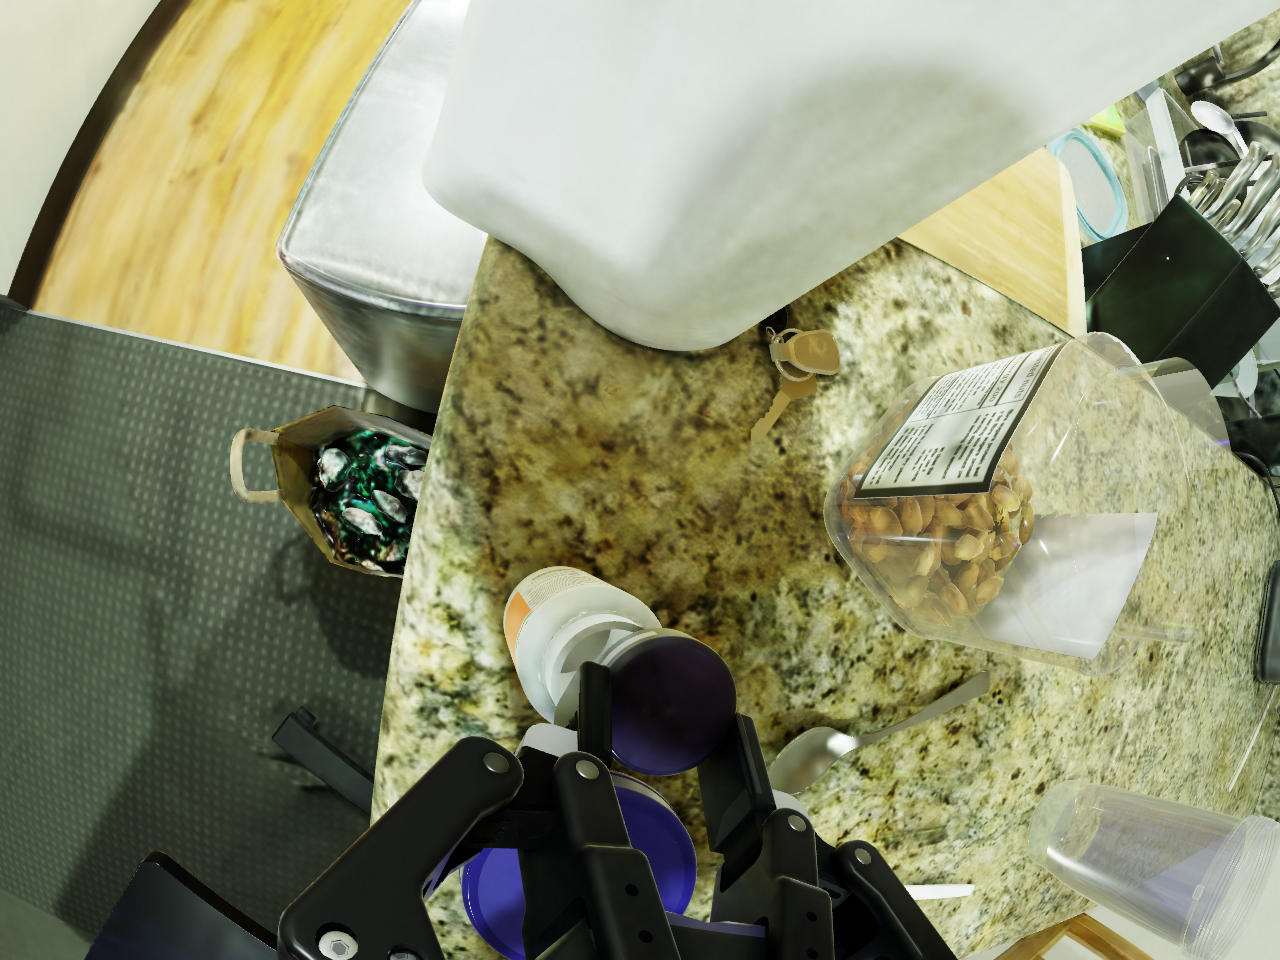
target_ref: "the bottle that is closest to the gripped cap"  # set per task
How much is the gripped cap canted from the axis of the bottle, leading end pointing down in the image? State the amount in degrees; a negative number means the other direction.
0
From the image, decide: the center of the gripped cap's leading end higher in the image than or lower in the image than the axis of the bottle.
Lower
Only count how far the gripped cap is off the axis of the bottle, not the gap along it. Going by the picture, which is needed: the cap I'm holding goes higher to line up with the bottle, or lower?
higher
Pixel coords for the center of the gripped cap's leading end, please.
[654, 695]
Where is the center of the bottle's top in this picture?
[612, 681]
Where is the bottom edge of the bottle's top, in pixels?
[613, 739]
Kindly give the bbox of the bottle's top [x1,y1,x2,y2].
[551, 622, 670, 738]
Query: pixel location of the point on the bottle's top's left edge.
[550, 684]
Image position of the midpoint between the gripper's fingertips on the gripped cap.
[655, 709]
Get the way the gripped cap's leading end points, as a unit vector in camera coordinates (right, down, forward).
[-0.25, 0.05, 0.97]
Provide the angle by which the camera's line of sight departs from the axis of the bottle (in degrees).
20
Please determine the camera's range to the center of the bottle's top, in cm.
18.3 cm
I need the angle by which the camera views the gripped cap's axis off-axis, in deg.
23
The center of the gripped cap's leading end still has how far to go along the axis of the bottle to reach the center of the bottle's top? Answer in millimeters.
5.7 mm
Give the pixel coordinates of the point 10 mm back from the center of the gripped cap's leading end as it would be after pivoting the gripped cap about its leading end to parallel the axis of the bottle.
[665, 705]
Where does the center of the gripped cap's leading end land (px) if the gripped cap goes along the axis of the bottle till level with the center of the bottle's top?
[648, 689]
